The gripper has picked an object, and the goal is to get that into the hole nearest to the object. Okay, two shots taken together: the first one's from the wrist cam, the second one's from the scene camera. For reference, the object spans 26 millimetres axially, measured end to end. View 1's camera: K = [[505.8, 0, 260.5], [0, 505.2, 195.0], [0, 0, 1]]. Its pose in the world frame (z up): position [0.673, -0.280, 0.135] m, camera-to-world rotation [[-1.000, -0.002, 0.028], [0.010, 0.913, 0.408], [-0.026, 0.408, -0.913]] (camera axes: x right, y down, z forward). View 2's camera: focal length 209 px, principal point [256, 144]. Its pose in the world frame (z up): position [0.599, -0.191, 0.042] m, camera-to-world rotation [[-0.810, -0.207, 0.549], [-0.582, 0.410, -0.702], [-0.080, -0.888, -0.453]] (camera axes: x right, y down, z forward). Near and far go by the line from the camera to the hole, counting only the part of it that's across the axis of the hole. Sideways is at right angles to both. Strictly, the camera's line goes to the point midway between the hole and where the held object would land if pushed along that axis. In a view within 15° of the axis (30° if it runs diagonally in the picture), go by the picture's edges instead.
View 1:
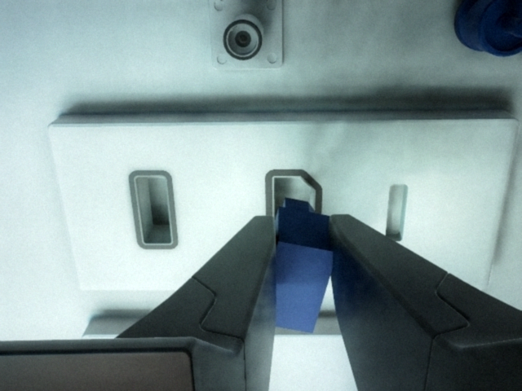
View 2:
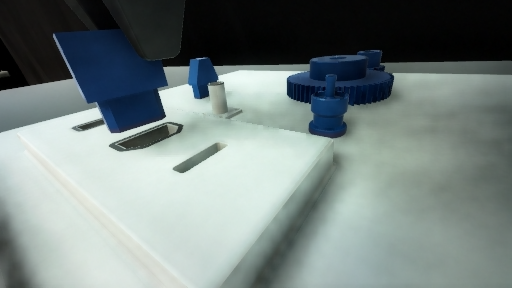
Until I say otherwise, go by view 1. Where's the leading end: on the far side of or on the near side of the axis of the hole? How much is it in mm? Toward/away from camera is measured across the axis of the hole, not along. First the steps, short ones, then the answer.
View 1: leading end at [293, 228], hole at [293, 210]
View 2: leading end at [138, 123], hole at [151, 135]
Let g be the gap along the axis, d the offset away from view 1's camera, and s the offset to the right in view 1
s ≈ -0.4 mm
In view 1 it looks 4.7 mm out along the axis: 0.44 g + 0.9 d = 4.7
In view 2 it looks 4.8 mm out along the axis: 0.94 g - 0.16 d - 0.3 s = 4.8
Solving: g = 5.4 mm, d = 2.6 mm
Final answer: 2.6 mm to the far side
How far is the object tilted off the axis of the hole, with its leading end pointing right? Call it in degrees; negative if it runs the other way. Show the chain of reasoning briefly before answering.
Leading end at [293, 228]
20 mm back along its center line: [295, 272]
If it were straight, that would be at [296, 271]
The difference has a component of 0.9 px left
At about 4.56 px/mm, that's 0.9 / 4.56 = 0.2 mm
Its back end leans asin(0.2 / 20) = 1° that way, so its leading end points right
Final answer: 1
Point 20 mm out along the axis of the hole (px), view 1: [296, 248]
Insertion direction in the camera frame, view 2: [0.08, 0.89, 0.45]
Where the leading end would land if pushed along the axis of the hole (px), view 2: [144, 138]
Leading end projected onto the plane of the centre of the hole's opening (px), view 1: [292, 219]
